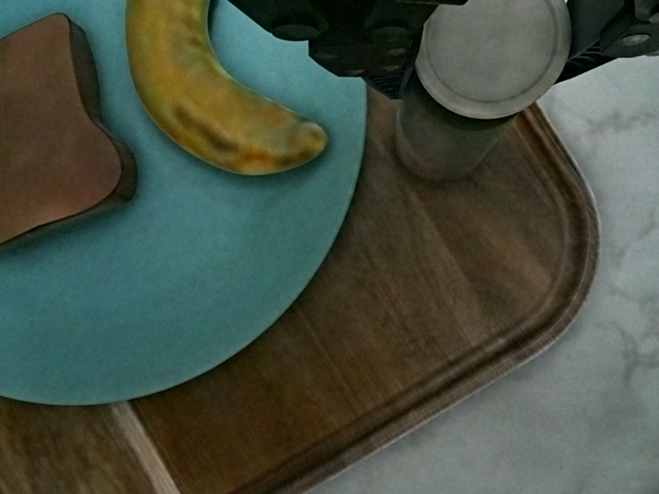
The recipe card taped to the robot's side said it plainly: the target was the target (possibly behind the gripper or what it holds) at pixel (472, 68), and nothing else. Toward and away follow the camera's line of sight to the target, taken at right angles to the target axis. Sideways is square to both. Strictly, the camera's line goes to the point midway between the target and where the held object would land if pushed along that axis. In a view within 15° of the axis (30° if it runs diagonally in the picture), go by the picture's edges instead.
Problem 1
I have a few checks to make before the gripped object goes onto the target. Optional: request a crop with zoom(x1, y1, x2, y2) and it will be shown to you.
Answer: zoom(310, 0, 550, 240)
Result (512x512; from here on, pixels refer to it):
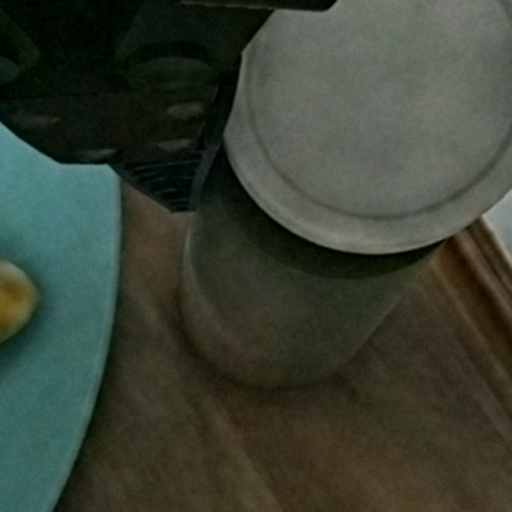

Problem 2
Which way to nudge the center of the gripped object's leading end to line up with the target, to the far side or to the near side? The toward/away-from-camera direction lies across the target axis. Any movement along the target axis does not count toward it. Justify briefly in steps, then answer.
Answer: Lower end at [378, 92], target at [346, 145]
Gap along the axis ≈ 13.2 mm
Pushed straight on, it lands at [357, 130]
Its miss has a component of 18.5 px to the far side
Scale that way ≈ 7.1 px/mm
Offset = 18.5 / 7.1 = 2.6 mm
Final answer: Near side

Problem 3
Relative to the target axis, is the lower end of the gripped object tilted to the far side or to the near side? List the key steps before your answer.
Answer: If it were straight, the gripped object would be seen about 25° from end-on
It's seen about 22° from end-on
Its top leans 25 - 22 = 3° to the near side, so its lower end points to the far side
Final answer: Far side

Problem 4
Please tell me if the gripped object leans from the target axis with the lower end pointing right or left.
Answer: Left
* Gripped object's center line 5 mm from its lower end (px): [387, 77]
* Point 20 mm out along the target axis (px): [377, 86]
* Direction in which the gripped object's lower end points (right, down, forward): [0.07, -0.02, 1.00]
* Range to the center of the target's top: 17.7 cm
